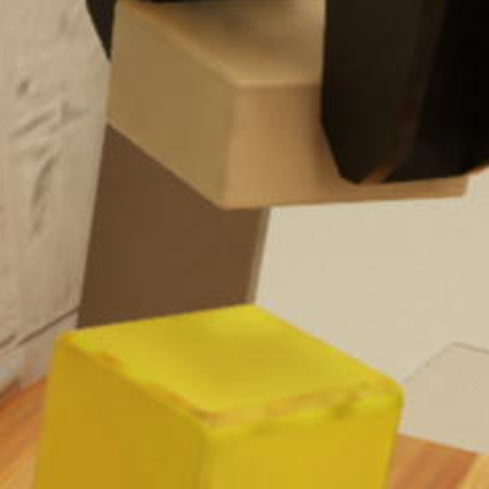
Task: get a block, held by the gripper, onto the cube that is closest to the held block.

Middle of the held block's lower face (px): [282, 160]
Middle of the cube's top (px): [234, 353]
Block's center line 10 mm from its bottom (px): [293, 71]
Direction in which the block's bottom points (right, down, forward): [-0.15, 0.92, 0.37]
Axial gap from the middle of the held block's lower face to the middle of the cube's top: 24.0 mm
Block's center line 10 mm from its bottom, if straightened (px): [298, 71]
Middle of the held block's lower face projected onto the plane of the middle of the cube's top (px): [247, 363]
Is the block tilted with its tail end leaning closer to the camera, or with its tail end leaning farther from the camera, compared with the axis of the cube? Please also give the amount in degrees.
1.2° closer
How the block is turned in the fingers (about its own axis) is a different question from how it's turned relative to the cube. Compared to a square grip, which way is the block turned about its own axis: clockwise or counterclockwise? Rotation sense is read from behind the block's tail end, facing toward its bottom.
Clockwise
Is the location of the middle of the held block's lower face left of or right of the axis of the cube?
Right
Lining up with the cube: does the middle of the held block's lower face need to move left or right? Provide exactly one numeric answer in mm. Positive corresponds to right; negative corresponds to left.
-1.6
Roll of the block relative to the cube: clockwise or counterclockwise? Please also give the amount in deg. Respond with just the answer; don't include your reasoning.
12.5° clockwise
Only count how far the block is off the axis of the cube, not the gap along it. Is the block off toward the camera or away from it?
toward
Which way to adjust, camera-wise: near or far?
Far.
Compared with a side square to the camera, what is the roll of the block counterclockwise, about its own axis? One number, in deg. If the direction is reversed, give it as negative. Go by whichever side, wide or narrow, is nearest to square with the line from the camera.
29.9
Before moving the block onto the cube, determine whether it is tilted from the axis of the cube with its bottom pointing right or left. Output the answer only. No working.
Right
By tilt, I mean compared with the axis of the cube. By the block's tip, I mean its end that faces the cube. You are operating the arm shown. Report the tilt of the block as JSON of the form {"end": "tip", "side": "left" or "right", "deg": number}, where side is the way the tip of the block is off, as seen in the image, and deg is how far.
{"end": "tip", "side": "right", "deg": 2.8}
